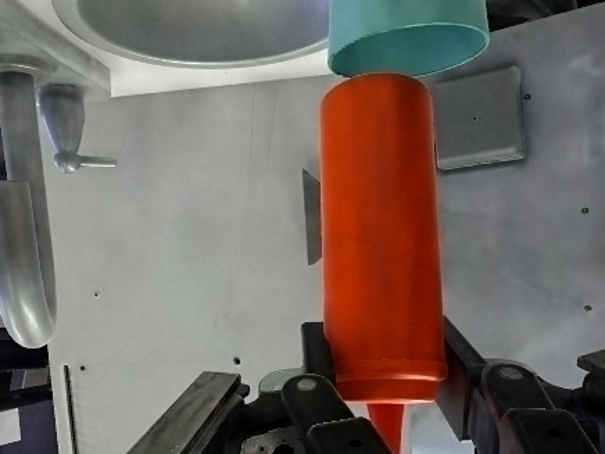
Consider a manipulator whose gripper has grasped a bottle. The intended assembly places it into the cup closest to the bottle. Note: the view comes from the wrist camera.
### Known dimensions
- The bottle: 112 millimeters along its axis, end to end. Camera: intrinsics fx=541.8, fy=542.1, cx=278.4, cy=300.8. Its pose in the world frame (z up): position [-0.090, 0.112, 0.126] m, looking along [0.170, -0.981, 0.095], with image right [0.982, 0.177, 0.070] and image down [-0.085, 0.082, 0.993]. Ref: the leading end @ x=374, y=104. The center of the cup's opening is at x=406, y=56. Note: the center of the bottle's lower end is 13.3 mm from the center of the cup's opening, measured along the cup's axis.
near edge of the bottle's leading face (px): x=370, y=70
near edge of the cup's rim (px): x=407, y=27
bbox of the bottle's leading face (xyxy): [319, 69, 431, 132]
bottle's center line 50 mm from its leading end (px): x=379, y=255
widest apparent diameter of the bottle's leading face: 113 px
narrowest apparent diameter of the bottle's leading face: 62 px
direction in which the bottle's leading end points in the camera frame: [0.00, -0.98, 0.21]
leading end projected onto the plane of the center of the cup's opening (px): x=372, y=61
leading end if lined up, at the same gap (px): x=408, y=100
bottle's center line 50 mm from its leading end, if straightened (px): x=382, y=262

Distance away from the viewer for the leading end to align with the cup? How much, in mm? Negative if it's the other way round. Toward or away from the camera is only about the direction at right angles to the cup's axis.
-0.1

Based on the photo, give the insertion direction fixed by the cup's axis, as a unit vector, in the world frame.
[0.00, 0.00, -1.00]

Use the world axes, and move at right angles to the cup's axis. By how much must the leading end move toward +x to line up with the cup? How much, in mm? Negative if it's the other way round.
9.6

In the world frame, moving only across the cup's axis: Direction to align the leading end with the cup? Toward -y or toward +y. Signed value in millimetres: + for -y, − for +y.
-4.1

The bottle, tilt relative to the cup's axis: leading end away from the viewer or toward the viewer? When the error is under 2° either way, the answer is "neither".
away

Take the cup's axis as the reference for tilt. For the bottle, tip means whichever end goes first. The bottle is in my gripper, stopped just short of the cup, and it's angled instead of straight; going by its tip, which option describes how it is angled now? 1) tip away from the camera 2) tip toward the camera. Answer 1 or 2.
1

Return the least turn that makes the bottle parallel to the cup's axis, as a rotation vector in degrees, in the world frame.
[17, 7, 0]

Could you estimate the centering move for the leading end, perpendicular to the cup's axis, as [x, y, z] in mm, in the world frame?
[9.6, 4.1, 0.0]

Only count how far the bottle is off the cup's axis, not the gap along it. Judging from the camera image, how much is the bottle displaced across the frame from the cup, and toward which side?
10.4 mm toward the left

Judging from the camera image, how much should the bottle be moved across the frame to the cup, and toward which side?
10.4 mm toward the right
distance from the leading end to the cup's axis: 10.4 mm
